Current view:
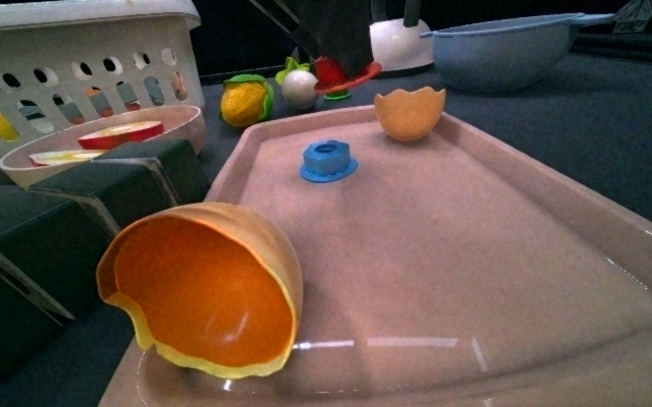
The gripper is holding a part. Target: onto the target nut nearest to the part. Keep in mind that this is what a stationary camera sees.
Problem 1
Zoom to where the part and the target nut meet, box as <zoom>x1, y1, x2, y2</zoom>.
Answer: <zoom>280, 30, 450, 200</zoom>
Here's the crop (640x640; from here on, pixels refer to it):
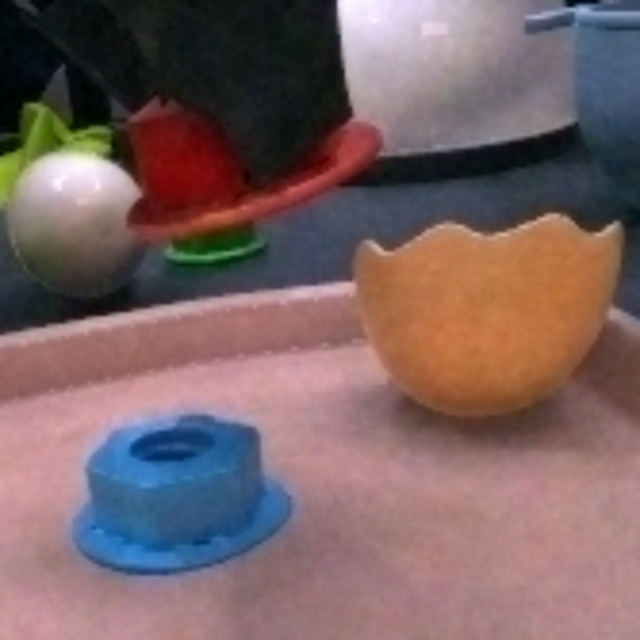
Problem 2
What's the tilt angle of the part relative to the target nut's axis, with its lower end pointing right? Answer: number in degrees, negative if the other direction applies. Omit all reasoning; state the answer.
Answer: 11
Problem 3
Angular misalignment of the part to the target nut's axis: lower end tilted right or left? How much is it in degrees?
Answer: 11° right
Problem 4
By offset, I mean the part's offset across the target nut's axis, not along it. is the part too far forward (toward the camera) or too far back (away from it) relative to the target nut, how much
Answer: too far back, 4.0 mm
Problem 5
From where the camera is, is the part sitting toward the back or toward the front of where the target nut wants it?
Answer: back
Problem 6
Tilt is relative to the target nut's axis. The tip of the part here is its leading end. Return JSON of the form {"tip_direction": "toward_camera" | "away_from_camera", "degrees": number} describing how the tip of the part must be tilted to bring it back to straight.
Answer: {"tip_direction": "toward_camera", "degrees": 3}
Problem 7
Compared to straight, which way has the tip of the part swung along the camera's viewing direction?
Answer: Away from the camera
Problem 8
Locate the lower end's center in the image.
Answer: [252, 189]
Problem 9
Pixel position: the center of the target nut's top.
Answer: [172, 444]
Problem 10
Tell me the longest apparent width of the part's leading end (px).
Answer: 268
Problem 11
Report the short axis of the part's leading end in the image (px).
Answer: 59
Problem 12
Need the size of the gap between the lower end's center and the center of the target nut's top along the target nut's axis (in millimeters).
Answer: 32.4
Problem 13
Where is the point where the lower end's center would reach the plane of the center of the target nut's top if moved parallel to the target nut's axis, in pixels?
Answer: [269, 422]
